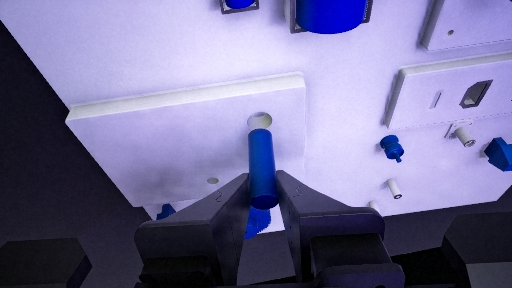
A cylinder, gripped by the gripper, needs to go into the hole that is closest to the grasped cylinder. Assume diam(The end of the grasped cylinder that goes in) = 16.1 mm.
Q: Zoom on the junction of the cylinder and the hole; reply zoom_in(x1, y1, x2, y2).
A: zoom_in(230, 80, 350, 200)
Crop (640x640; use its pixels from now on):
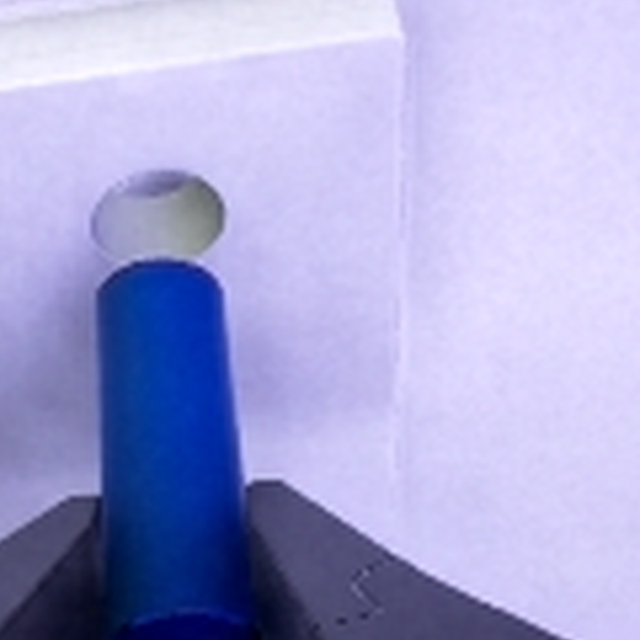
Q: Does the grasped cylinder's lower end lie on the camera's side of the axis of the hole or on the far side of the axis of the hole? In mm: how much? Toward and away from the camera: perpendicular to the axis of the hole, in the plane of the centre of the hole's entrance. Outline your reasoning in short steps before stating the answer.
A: Leading end at [159, 301], hole at [158, 222]
Gap along the axis ≈ 9.2 mm
Pushed straight in, it lands at [151, 248]
Its miss has a component of 24.9 px away from the camera
Scale that way ≈ 5.71 px/mm
Offset = 24.9 / 5.71 = 4.4 mm
Answer: far side, 4.4 mm
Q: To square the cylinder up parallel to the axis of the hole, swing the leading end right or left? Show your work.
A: Leading end at [159, 301]
30 mm back along its center line: [172, 499]
If it were straight, that would be at [188, 497]
The difference has a component of 15.4 px left
At about 9.08 px/mm, that's 15.4 / 9.08 = 1.7 mm
Its back end leans asin(1.7 / 30) = 3° that way, so its leading end points right
Answer: left
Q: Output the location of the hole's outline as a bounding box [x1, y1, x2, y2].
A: [91, 172, 225, 270]
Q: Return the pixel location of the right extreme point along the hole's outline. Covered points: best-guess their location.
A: [225, 212]
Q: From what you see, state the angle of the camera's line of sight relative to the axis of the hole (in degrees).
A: 44°
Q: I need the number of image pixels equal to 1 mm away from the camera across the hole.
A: 5.8
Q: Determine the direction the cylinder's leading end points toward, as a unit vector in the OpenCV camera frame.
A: [-0.04, -0.74, 0.67]
